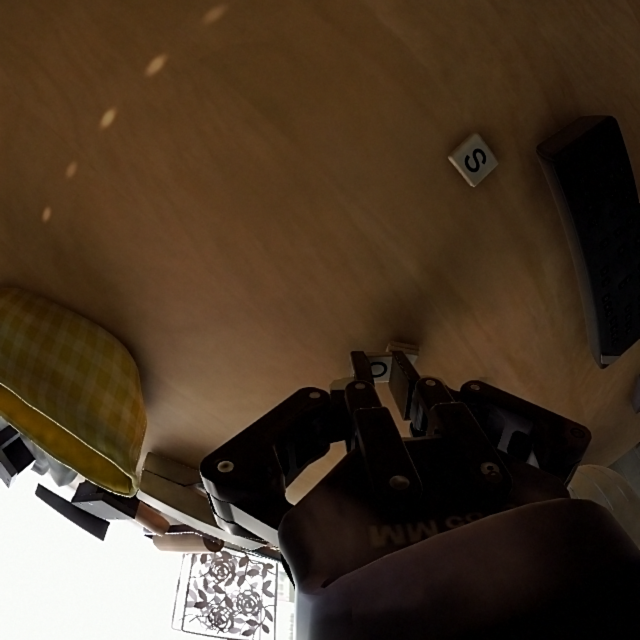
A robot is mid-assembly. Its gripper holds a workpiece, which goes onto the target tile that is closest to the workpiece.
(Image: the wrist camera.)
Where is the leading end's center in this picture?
[375, 365]
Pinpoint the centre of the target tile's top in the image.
[398, 364]
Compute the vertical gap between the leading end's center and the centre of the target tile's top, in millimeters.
3
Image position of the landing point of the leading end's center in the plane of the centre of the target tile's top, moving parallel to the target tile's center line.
[374, 361]
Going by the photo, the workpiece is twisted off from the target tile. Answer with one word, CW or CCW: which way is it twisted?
CCW
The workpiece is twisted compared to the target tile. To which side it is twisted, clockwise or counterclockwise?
Counterclockwise
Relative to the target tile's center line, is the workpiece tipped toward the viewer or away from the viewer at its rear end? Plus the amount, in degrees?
4.2° toward
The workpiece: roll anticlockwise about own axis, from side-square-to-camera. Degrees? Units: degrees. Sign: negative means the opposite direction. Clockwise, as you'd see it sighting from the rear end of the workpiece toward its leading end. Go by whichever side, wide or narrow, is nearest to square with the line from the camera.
-18.0
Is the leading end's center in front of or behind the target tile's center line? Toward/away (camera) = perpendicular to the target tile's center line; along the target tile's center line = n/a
in front
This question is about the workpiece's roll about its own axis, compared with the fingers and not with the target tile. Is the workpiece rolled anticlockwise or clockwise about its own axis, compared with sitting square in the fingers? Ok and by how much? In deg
0.7° clockwise
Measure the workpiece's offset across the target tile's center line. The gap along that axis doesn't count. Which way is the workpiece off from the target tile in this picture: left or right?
left
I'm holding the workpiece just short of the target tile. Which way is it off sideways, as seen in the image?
Left.
